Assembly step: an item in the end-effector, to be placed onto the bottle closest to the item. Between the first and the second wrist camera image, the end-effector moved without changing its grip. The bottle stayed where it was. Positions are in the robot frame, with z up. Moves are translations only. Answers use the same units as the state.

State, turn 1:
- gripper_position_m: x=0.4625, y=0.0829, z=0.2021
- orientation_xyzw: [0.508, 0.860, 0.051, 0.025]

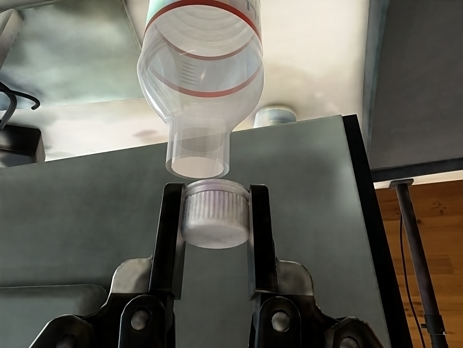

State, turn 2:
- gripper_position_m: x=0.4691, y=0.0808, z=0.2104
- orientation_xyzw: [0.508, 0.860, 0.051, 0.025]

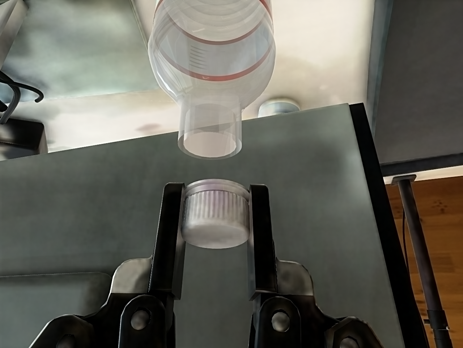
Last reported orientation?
[0.508, 0.860, 0.051, 0.025]

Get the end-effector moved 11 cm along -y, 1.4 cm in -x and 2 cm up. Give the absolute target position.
x=0.4551, y=-0.0292, z=0.2304
